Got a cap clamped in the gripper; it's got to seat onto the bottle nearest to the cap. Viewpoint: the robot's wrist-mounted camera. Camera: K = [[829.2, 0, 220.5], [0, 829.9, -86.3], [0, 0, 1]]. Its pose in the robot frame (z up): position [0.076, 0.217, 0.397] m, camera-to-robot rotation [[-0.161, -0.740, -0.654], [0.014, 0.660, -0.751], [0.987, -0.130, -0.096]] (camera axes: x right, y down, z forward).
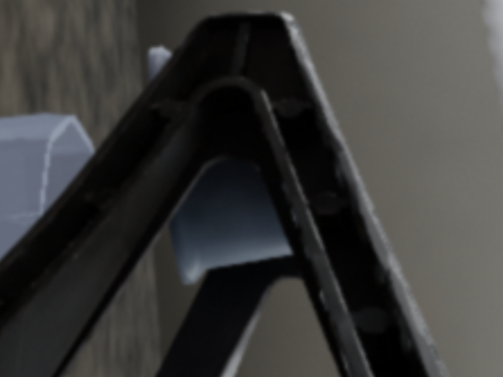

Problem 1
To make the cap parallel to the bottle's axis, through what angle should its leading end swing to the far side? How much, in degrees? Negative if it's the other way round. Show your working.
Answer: If it were straight, the cap would be seen about 79° from end-on
It's seen about 85° from end-on
Its rear end leans 85 - 79 = 6° to the far side, so its leading end points to the near side
=> 6
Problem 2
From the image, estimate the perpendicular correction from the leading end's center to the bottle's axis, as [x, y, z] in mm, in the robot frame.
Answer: [3.1, 9.0, 0.0]
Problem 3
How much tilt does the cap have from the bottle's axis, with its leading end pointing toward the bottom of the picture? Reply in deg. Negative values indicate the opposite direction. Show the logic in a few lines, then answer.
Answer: Leading end at (168,162)
10 mm back along its center line: (233,151)
If it were straight, that would be at (233,155)
The difference has a component of 4.7 px toward the top of the picture
At about 6.96 px/mm, that's 4.7 / 6.96 = 0.7 mm
Its rear end leans asin(0.7 / 10) = 4° that way, so its leading end points toward the bottom of the picture
=> 4
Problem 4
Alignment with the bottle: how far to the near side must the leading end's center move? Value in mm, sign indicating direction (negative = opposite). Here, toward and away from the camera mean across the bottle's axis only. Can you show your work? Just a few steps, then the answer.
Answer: Leading end at (168,162), bottle at (76,216)
Gap along the axis ≈ 12.2 mm
Pushed straight on, it lands at (88,170)
Its miss has a component of 14.5 px to the far side
Scale that way ≈ 1.98 px/mm
Offset = 14.5 / 1.98 = 7.3 mm
=> 7.3
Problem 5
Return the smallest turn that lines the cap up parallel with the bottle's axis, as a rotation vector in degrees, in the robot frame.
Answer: [-7, 3, 0]
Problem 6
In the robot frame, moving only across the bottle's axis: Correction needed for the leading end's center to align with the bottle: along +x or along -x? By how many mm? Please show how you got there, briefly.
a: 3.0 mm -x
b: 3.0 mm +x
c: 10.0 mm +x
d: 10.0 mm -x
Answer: Move toward the bottom of the picture ≈ 6.1 mm, along [-0.52, 0.85, 0.00]
Move to the far side ≈ -7.3 mm, along [-0.85, -0.52, 0.00]
x: 6.1 × -0.52 + -7.3 × -0.85 = 3.0 mm
=> b
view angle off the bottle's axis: 73°
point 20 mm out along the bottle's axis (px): (216,202)
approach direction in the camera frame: [-0.99, 0.13, 0.10]
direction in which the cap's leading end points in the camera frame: [-0.99, 0.16, -0.03]
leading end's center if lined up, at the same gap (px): (161,207)
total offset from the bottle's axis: 9.5 mm
